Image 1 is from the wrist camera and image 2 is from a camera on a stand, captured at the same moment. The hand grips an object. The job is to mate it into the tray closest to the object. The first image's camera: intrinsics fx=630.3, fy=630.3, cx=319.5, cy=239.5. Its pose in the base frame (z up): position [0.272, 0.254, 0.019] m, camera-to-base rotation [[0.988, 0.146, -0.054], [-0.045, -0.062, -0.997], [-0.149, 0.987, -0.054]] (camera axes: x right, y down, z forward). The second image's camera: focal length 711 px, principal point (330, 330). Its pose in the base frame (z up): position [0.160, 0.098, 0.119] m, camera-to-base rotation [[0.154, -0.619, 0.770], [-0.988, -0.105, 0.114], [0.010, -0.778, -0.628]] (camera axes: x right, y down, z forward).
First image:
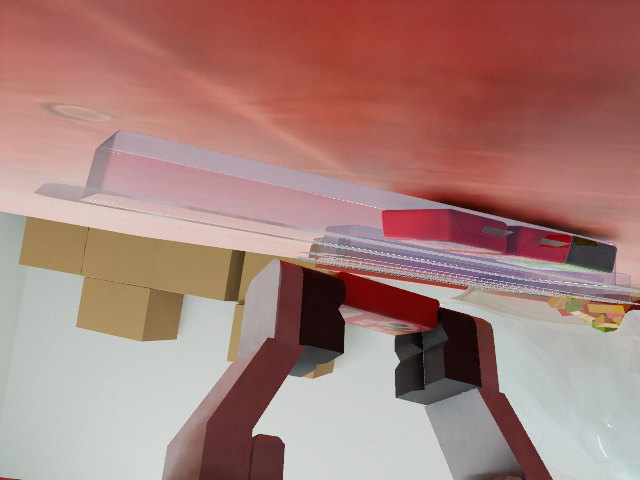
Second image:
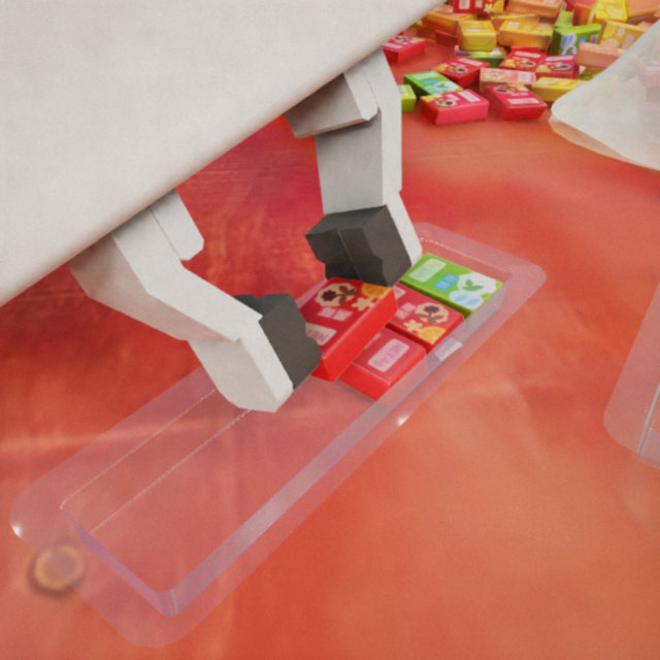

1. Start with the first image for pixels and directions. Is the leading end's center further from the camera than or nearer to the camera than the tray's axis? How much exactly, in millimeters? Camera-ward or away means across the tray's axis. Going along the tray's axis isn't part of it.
1.9 mm further
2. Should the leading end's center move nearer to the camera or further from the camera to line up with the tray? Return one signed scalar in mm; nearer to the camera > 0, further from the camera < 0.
1.9
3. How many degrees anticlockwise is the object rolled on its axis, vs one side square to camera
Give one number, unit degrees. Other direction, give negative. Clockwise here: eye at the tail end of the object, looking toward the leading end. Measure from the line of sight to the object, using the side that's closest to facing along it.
-30
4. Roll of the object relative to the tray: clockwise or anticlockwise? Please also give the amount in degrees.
2° anticlockwise
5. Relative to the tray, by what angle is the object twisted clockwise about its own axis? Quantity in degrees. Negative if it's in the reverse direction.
-2
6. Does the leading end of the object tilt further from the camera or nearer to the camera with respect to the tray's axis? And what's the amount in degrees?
15° further
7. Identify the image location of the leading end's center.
(372, 290)
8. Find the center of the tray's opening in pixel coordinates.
(379, 249)
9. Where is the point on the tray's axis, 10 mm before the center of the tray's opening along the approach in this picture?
(373, 295)
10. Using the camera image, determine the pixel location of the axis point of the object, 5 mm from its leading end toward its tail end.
(369, 312)
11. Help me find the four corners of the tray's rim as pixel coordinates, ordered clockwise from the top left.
(79, 200), (101, 193), (621, 289), (531, 280)
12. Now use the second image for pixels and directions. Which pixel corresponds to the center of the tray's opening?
(328, 368)
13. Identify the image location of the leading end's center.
(337, 338)
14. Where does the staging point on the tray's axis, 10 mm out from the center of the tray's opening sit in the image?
(329, 333)
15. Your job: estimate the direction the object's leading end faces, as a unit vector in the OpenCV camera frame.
[0.25, 0.78, 0.58]
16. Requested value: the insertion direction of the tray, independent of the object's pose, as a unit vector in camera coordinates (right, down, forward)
[-0.01, 0.78, 0.63]
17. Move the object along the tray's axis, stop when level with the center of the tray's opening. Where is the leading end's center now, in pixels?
(336, 369)
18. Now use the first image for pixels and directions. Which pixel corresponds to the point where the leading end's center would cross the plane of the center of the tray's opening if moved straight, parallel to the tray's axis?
(378, 249)
